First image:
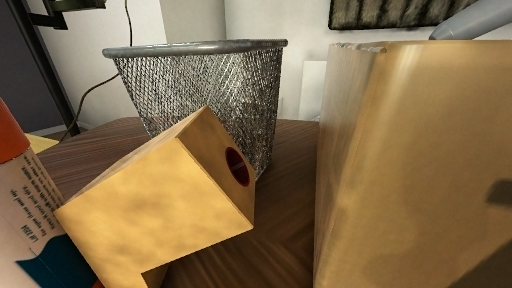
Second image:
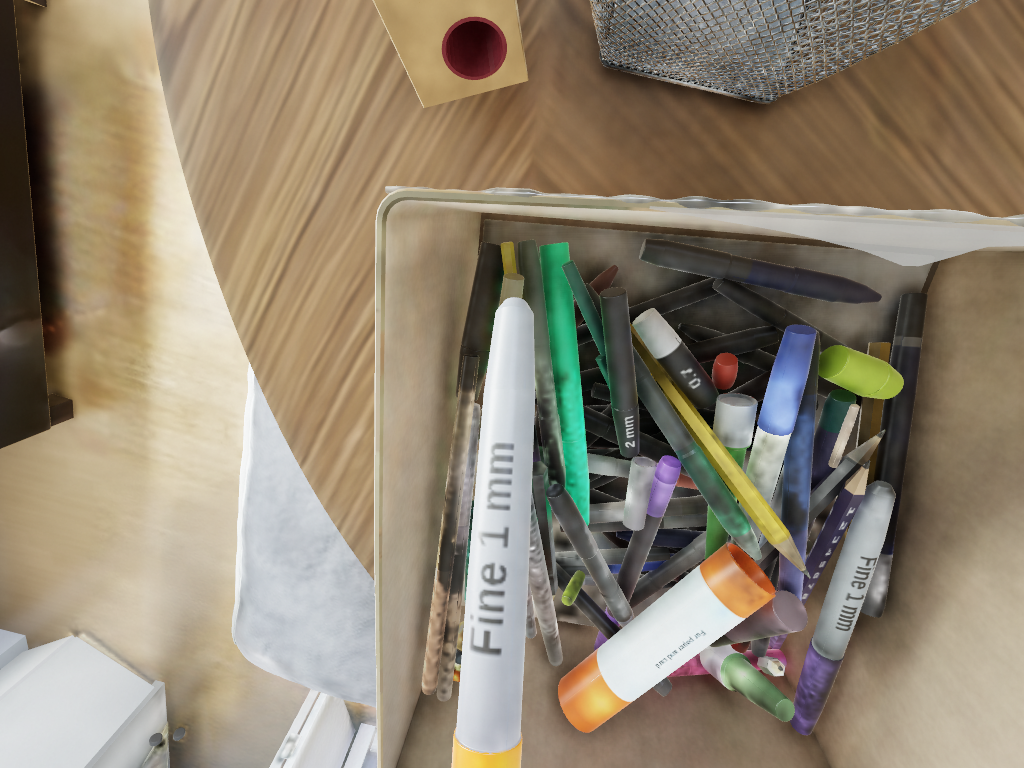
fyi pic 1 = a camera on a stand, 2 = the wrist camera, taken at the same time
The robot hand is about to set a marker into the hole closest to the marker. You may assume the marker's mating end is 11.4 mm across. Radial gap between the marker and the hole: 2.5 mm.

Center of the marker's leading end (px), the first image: (432, 42)
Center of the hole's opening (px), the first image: (238, 166)
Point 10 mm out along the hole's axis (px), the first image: (258, 156)
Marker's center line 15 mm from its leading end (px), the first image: (493, 11)
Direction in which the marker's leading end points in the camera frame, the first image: [-0.82, 0.40, 0.41]
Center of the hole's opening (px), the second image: (474, 50)
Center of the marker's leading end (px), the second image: (515, 301)
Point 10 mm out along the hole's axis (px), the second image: (477, 79)
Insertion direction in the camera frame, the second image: [-0.11, -0.97, 0.22]
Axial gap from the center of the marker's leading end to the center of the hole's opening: 79.9 mm
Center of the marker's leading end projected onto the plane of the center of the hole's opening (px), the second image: (481, 25)
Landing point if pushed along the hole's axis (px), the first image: (231, 150)
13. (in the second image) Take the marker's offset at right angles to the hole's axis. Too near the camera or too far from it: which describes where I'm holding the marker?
Too near the camera.
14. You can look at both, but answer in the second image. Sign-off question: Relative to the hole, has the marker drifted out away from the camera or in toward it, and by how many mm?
In toward the camera, 6.8 mm
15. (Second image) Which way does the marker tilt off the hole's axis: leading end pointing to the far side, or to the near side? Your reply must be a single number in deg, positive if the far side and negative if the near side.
1
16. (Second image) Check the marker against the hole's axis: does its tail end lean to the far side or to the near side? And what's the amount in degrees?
Near side, 1°
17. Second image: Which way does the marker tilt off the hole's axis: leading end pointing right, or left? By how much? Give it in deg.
Right, 10°
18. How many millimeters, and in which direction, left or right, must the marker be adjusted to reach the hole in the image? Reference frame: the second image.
2.8 mm, left
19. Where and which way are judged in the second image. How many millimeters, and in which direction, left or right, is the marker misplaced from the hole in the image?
2.8 mm, right
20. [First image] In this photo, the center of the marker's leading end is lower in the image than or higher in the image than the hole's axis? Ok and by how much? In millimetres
Higher, 7.3 mm
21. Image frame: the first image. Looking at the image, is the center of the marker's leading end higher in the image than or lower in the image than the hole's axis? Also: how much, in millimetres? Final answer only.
Higher, 7.3 mm
